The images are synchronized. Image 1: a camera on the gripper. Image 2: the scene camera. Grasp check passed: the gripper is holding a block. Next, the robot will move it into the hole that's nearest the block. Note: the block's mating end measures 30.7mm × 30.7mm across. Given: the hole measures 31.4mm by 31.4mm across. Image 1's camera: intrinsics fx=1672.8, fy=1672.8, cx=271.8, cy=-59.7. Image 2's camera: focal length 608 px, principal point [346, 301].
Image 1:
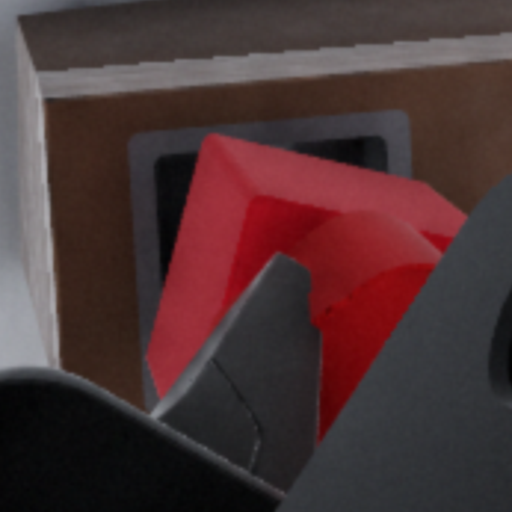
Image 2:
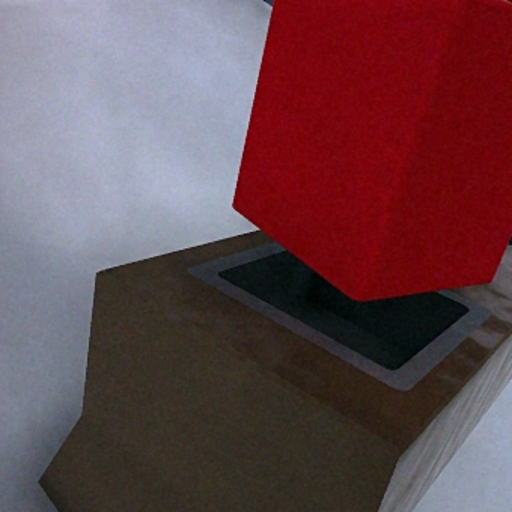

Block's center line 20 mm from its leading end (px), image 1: [321, 318]
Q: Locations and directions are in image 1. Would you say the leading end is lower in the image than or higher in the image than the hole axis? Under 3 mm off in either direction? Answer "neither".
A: neither
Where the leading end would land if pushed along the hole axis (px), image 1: [277, 257]
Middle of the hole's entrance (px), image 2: [352, 292]
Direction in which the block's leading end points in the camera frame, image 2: [-0.27, 0.87, 0.42]
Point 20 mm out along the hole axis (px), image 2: [388, 174]
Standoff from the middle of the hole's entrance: 8.2 mm
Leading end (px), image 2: [363, 245]
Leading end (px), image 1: [289, 273]
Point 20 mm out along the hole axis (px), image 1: [307, 302]
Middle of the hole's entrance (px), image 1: [278, 261]
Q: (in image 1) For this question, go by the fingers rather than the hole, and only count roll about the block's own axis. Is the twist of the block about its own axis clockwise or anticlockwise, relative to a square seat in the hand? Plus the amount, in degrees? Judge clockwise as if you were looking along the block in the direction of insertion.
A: 18 deg anticlockwise
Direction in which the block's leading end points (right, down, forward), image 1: [-0.18, -0.07, 0.98]
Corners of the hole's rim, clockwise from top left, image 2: [213, 273], [324, 238], [471, 308], [393, 372]
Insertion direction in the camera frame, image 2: [-0.26, 0.87, 0.42]
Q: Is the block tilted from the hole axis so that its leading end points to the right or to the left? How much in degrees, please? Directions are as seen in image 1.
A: 0 deg
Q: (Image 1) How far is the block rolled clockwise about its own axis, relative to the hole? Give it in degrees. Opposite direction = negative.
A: +18
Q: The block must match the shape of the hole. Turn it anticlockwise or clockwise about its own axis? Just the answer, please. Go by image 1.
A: Anticlockwise
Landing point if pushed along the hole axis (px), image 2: [349, 291]
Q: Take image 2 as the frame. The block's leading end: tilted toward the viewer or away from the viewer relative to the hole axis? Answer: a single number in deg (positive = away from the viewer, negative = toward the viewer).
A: 0
